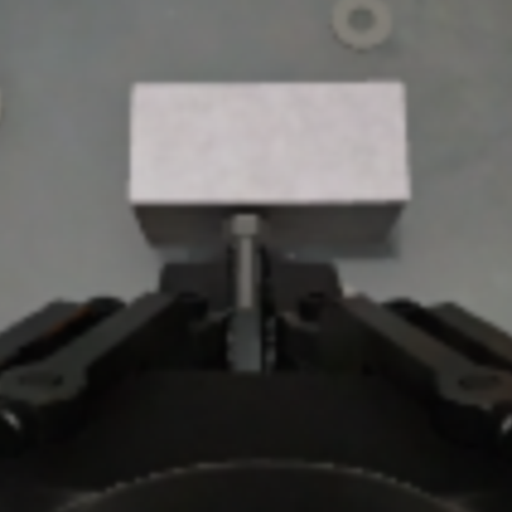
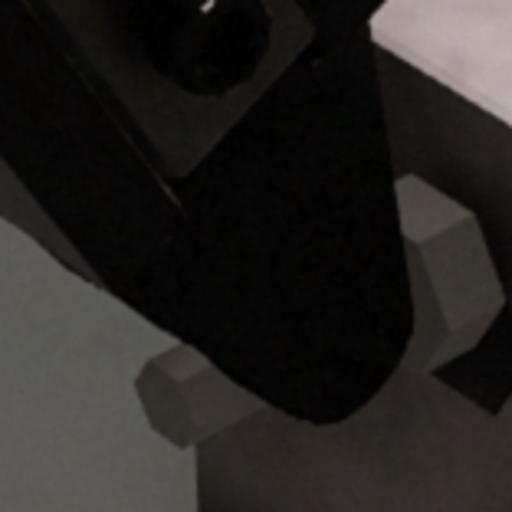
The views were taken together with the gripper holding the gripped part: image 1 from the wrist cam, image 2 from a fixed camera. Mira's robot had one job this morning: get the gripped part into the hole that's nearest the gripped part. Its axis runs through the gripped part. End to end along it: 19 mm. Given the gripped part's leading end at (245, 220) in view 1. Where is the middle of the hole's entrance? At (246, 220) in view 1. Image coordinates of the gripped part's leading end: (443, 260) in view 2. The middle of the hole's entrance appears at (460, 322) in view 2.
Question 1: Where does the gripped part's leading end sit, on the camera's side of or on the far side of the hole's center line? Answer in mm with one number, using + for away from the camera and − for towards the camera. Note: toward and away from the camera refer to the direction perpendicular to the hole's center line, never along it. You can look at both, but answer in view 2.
-3.2
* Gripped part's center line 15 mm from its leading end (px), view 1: (245, 289)
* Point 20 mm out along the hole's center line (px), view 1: (245, 310)
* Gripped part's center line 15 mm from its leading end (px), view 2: (225, 373)
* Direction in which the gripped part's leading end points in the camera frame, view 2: [0.72, -0.43, 0.55]
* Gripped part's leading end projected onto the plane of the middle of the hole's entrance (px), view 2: (460, 251)
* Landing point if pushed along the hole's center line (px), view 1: (245, 215)
